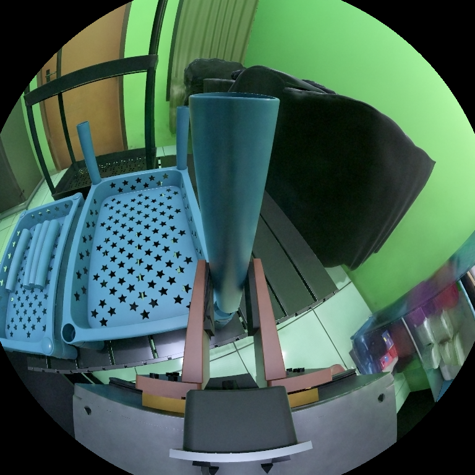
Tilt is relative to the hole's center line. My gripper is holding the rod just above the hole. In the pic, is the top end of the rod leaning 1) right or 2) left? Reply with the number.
2
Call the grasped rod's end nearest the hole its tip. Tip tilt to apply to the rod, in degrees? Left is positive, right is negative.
+7°
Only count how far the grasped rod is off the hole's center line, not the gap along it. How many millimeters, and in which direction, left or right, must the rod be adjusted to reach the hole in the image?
2.2 mm, left
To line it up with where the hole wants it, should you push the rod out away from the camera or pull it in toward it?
Push out
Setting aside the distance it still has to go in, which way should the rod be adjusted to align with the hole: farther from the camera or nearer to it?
Farther
